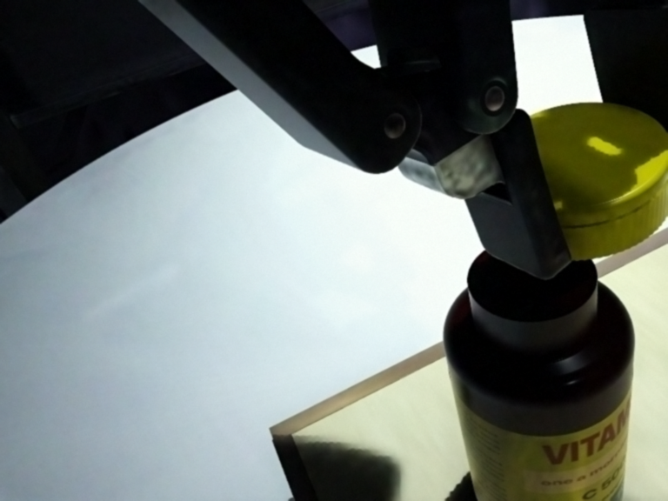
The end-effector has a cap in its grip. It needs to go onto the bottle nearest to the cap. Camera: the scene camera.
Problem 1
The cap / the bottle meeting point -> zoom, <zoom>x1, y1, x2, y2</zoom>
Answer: <zoom>348, 120, 668, 440</zoom>
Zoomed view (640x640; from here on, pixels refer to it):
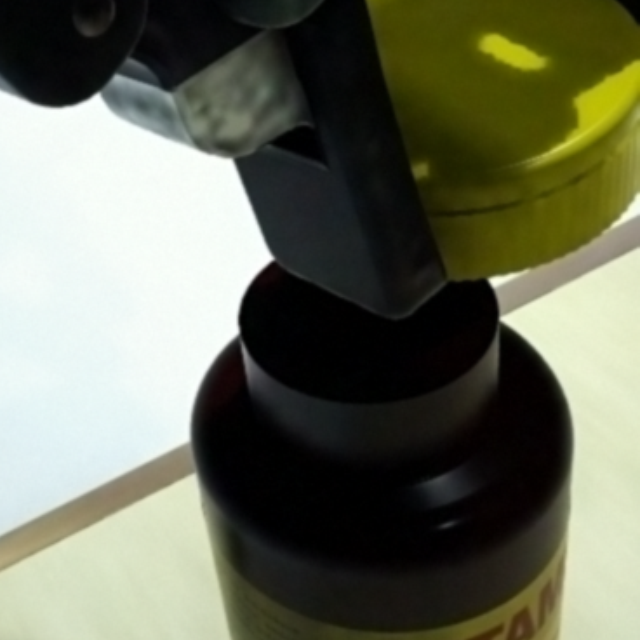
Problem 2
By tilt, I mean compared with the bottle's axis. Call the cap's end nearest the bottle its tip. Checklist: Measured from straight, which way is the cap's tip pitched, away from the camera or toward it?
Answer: The tip is pitched 4° away from the camera.
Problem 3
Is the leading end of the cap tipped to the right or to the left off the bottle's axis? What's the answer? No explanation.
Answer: right
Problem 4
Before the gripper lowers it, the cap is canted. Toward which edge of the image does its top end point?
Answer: Left
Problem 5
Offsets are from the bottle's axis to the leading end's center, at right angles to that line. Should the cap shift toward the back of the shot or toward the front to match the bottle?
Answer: Toward the front
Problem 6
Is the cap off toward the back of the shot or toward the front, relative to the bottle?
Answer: Toward the back
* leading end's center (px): (457, 158)
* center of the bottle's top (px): (364, 311)
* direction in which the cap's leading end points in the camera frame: [0.32, 0.69, 0.65]
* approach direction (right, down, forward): [0.25, 0.74, 0.62]
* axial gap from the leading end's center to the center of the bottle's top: 19.5 mm
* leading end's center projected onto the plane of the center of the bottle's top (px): (458, 279)
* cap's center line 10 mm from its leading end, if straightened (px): (457, 89)
